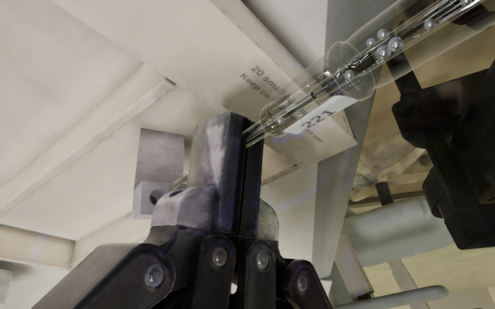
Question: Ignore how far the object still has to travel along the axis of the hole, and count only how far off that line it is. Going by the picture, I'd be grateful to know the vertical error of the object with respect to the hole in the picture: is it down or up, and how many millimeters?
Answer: Up, 3.2 mm

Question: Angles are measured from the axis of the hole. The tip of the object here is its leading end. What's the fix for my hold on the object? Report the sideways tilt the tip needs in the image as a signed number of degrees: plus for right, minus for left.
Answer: 16°

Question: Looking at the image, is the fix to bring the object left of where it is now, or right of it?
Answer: The fix is to bring it left.

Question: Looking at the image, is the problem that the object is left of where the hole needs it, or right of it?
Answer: It's right of it.

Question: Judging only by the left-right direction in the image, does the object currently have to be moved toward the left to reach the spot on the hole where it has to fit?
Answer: Yes

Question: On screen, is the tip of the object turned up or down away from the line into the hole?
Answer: down

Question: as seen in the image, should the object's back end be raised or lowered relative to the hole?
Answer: it should be lowered.

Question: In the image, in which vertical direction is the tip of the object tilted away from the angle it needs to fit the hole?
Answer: Down
